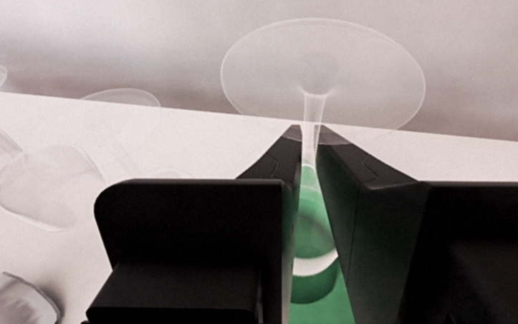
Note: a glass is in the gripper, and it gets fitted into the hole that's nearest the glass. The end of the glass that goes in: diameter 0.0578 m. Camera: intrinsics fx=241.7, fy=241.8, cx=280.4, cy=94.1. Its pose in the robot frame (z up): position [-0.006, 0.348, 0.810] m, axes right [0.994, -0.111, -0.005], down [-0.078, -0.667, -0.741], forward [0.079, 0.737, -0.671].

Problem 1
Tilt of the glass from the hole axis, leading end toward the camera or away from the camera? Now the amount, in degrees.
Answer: Away, 1°

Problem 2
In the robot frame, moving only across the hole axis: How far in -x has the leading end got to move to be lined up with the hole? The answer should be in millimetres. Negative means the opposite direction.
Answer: 2.4

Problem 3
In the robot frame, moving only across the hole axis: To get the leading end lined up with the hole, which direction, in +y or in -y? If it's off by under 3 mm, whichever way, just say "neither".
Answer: -y

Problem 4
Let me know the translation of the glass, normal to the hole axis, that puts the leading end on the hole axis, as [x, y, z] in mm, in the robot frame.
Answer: [-2.4, -9.3, 0.0]

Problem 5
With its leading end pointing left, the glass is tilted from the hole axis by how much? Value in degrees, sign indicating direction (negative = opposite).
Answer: 0

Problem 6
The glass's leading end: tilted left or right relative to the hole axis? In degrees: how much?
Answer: 0°

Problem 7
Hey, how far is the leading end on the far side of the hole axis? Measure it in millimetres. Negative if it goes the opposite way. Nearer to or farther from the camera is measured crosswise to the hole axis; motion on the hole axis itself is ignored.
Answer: 9.6

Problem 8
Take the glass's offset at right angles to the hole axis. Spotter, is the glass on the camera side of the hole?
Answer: No

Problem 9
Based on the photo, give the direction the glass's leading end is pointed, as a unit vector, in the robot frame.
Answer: [0.00, 0.02, -1.00]

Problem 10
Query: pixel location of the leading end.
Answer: [299, 226]

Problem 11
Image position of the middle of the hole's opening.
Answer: [298, 243]

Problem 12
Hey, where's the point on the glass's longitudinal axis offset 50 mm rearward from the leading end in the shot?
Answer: [304, 192]

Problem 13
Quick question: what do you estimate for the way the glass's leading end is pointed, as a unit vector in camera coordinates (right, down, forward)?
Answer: [0.01, 0.73, 0.68]

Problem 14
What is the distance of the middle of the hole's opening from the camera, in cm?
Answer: 18.1 cm

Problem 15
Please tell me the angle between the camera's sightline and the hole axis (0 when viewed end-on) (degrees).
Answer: 17°

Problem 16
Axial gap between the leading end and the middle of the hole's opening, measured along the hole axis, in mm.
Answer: 1.9 mm

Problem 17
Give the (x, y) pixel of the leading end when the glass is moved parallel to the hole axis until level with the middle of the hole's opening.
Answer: [299, 227]
